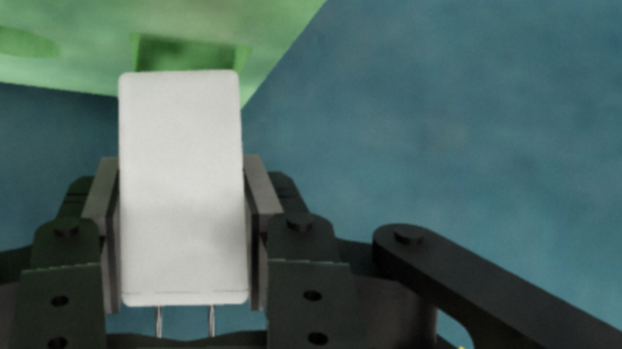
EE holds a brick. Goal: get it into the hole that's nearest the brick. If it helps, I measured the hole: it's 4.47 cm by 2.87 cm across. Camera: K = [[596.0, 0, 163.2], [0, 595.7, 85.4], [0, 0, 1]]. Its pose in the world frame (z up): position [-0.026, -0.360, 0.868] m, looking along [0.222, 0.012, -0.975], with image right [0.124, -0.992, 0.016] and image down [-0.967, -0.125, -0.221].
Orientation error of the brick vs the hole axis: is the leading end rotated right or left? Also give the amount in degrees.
left, 9 degrees
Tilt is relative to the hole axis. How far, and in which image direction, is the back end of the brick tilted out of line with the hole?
9° to the right
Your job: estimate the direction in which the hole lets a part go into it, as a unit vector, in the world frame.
[1.00, 0.00, 0.00]
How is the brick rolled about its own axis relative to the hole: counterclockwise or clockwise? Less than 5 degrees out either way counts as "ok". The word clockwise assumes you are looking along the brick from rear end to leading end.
ok
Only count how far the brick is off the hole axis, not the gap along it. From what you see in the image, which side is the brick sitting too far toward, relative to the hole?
The left
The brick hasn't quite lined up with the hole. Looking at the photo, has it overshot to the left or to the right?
It has overshot to the left.
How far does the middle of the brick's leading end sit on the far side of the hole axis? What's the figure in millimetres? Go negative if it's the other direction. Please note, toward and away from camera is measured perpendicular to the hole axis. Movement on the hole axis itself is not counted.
-1.7
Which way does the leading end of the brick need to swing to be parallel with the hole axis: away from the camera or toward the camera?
away
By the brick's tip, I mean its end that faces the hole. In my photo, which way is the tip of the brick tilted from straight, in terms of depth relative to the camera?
Toward the camera
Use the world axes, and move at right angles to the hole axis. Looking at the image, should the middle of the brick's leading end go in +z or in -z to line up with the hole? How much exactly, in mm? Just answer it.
-z, 1.7 mm
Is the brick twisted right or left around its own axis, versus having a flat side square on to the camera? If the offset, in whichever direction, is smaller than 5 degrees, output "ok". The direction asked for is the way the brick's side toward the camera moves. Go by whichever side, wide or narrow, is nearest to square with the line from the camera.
ok
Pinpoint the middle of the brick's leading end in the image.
(177, 84)
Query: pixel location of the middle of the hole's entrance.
(186, 64)
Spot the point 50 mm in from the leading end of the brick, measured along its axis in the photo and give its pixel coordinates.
(183, 286)
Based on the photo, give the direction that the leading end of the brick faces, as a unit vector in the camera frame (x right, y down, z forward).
[-0.03, -0.99, 0.15]
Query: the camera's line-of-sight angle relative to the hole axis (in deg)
75 degrees
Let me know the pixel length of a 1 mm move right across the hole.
3.8
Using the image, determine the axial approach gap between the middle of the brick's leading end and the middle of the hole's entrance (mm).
6.0 mm
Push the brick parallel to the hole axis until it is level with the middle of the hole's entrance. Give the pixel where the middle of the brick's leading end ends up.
(180, 61)
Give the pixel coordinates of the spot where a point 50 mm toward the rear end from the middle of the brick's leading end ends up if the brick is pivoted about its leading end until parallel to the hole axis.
(152, 287)
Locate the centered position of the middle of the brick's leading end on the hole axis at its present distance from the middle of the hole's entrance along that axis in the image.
(183, 86)
